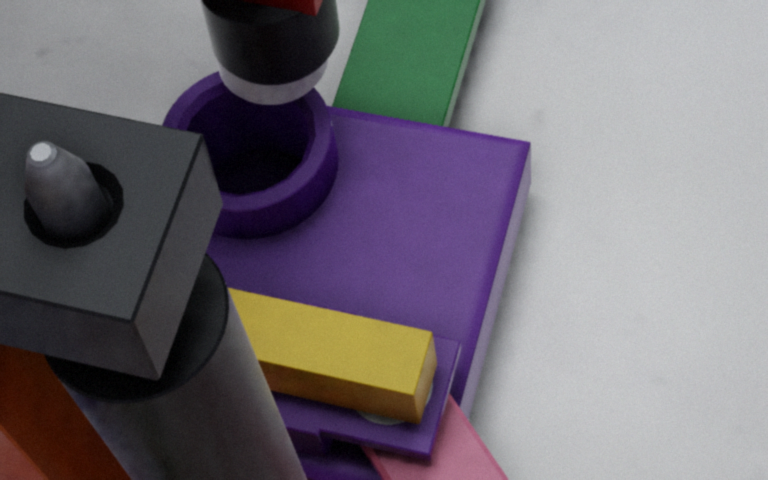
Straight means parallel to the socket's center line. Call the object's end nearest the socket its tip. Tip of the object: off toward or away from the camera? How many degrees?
Toward, 3°
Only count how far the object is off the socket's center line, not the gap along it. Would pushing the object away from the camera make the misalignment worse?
Yes
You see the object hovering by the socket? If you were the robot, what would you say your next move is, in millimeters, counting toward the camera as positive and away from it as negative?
+7.2 mm
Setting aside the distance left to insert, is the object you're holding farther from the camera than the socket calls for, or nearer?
Farther
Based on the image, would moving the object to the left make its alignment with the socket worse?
No
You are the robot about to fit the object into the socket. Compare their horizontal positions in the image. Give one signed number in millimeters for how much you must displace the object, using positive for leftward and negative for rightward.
+9.3 mm
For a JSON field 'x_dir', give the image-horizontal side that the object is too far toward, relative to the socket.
right
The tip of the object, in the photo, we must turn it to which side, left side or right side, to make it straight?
right
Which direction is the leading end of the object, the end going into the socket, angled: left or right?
left
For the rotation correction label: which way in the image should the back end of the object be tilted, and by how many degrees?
Left, 3°
